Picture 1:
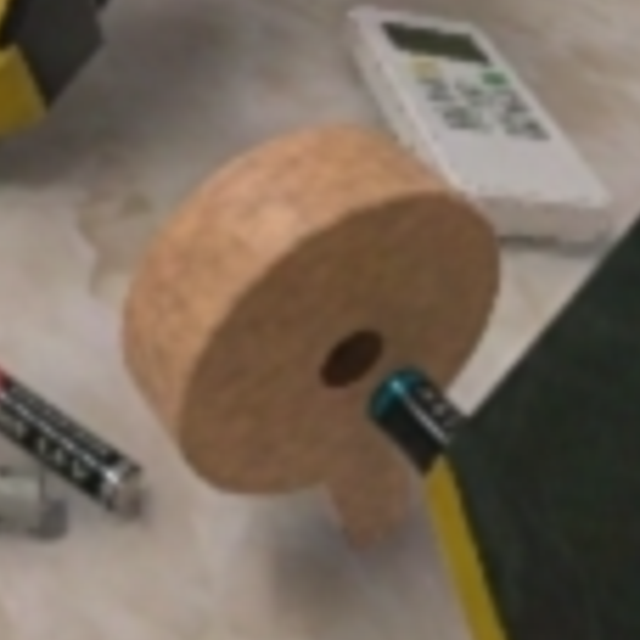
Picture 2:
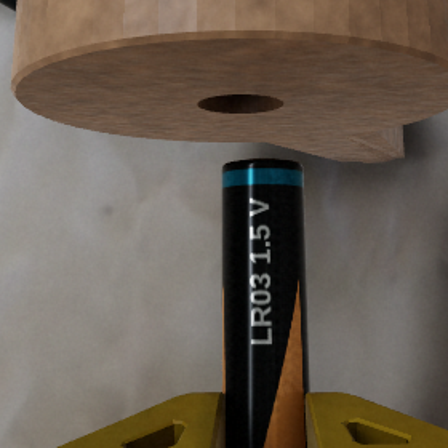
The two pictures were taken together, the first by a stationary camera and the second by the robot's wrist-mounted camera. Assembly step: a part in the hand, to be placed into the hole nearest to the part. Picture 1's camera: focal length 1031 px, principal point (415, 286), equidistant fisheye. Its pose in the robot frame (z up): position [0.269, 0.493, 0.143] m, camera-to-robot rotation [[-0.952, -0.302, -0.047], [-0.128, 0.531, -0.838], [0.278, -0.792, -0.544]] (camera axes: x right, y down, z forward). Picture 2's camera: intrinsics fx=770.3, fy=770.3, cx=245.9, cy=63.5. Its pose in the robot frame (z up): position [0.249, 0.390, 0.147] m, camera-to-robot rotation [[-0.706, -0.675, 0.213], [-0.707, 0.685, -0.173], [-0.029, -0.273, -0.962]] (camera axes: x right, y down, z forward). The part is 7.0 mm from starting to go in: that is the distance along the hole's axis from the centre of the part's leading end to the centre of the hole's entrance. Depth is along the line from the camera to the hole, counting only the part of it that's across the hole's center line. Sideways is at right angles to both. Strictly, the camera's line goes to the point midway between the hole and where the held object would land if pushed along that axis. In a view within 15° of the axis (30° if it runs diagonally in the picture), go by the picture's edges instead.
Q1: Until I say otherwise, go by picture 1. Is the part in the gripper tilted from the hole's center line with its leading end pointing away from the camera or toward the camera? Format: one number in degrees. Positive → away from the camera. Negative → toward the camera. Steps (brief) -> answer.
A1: Leading end at (393, 391)
10 mm back along its center line: (436, 439)
If it were straight, that would be at (436, 438)
The difference has a component of 0.2 px away from the camera
At about 3.3 px/mm, that's 0.2 / 3.3 = 0.1 mm
Its tail end leans asin(0.1 / 10) = 1° that way, so its leading end points toward the camera
Answer: -1
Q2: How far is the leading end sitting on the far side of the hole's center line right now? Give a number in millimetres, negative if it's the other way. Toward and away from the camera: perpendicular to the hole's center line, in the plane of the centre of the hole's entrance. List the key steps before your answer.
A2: Picture 1: leading end at (393, 391), hole at (352, 359)
Picture 2: leading end at (262, 160), hole at (240, 104)
Let g be the gap along the axis, d the offset away from picture 1's camera, and s the offset to the right in picture 1
s ≈ 1.2 mm
In picture 1 it looks 7.2 mm out along the axis: 0.84 g + 0.55 d = 7.2
In picture 2 it looks 2.6 mm across the axis (right is positive): 0.71 d + 0.71 s = 2.6
Solving: g = 7.0 mm, d = 2.5 mm
Answer: +2.5
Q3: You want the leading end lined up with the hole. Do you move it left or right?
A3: Left
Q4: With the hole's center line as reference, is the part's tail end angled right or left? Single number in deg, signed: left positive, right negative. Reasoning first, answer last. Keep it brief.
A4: Leading end at (393, 391)
10 mm back along its center line: (436, 439)
If it were straight, that would be at (436, 438)
The difference has a component of 0.2 px left
At about 7.36 px/mm, that's 0.2 / 7.36 = 0.0 mm
Its tail end leans asin(0.0 / 10) = 0° that way
Answer: 0
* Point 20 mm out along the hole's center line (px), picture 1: (437, 453)
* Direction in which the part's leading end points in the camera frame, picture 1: [-0.59, -0.59, 0.55]
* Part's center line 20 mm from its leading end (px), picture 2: (264, 331)
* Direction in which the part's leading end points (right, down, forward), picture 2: [-0.01, -0.96, 0.27]
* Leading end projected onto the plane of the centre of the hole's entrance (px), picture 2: (261, 106)
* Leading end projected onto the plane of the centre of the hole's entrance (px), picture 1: (365, 360)
